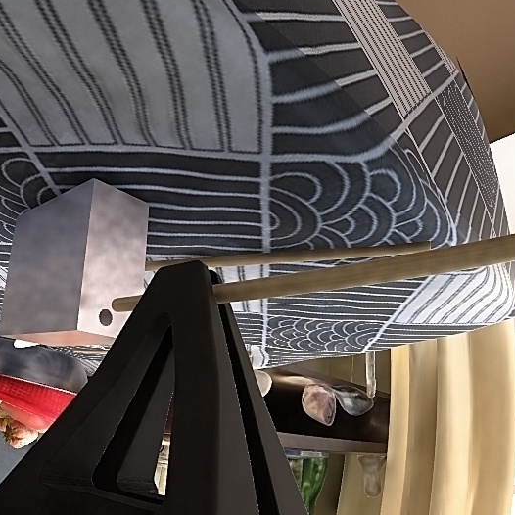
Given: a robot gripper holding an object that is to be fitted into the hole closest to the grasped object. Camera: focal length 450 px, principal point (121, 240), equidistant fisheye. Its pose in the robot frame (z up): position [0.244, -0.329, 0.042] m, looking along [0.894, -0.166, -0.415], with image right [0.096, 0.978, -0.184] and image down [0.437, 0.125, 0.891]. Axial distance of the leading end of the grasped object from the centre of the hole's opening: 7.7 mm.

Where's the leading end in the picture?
(115, 305)
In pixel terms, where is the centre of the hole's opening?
(105, 317)
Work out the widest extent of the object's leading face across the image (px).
14
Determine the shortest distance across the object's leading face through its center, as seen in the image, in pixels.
11
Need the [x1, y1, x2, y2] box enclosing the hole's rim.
[98, 309, 112, 326]
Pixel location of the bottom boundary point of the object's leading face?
(116, 312)
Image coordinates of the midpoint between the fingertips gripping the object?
(188, 270)
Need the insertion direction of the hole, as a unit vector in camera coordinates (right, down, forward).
[-0.66, 0.20, 0.72]
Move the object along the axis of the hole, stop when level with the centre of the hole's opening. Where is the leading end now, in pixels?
(99, 307)
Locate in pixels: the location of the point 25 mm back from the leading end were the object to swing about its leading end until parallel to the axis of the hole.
(177, 295)
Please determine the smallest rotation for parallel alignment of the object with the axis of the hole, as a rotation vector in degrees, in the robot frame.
[-1, -1, 2]
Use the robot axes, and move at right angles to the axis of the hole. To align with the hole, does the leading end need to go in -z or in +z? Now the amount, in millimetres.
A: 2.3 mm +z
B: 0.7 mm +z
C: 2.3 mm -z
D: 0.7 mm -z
A
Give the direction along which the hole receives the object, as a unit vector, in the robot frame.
[0.67, -0.74, 0.00]
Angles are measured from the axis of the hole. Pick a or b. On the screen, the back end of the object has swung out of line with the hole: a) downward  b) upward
a
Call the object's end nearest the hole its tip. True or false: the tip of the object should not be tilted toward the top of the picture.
True
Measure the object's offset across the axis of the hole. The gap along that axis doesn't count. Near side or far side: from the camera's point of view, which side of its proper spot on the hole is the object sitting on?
Near side
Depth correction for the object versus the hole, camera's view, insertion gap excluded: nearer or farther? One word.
farther
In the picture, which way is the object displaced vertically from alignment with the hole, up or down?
Up
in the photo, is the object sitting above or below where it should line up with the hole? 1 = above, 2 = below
1
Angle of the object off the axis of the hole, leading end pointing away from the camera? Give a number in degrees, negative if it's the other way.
-1
